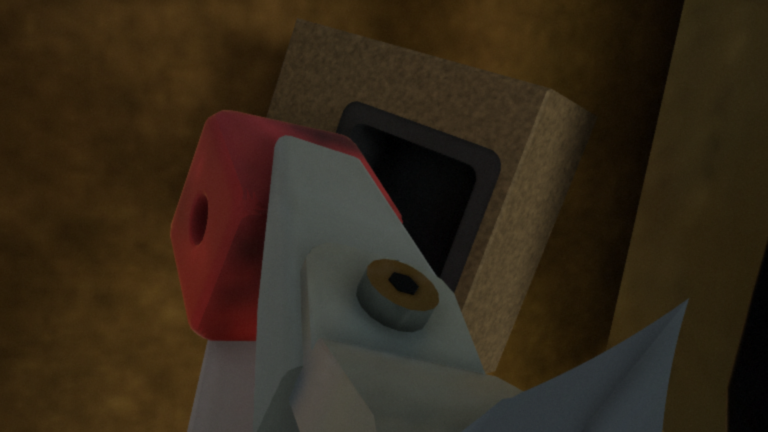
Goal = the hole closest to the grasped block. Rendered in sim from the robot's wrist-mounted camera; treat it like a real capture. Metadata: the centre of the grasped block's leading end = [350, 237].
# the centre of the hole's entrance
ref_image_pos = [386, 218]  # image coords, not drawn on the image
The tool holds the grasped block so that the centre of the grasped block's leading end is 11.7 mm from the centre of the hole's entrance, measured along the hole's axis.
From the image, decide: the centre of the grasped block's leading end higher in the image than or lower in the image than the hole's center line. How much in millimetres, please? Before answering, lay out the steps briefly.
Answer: Leading end at [350, 237], hole at [386, 218]
Gap along the axis ≈ 11.7 mm
Pushed straight in, it lands at [382, 239]
Its miss has a component of 20.5 px toward the bottom of the picture
Scale that way ≈ 4.34 px/mm
Offset = 20.5 / 4.34 = 4.7 mm
=> Lower, 4.7 mm

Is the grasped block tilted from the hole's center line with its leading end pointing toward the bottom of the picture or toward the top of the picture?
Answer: Down

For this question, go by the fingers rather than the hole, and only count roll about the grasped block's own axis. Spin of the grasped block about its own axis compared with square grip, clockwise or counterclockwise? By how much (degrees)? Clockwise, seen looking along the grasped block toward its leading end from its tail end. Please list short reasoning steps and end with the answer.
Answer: Across its leading end, its midline runs from [323, 291] to [381, 176]
Square in the fingers, that would run from [324, 293] to [380, 174]
So it's rolled about 2° clockwise
=> Clockwise, 2°

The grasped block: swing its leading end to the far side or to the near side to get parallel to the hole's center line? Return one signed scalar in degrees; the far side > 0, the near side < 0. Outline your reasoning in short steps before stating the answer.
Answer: If it were straight, the grasped block would be seen about 39° from end-on
It's seen about 60° from end-on
Its tail end leans 60 - 39 = 21° to the far side, so its leading end points to the near side
=> +21

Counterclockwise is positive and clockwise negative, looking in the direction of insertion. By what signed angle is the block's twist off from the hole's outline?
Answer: -19°

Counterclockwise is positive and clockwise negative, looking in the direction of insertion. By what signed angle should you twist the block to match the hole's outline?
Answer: +19°

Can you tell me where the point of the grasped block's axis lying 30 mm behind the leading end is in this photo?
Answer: [214, 221]

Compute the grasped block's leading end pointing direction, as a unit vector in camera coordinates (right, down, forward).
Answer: [0.83, 0.12, 0.54]

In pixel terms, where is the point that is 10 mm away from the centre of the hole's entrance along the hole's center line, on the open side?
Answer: [359, 216]

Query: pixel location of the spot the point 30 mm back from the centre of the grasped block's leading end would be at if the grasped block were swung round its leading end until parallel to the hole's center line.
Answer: [244, 231]

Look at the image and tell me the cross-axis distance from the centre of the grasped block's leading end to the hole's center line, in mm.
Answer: 4.8 mm
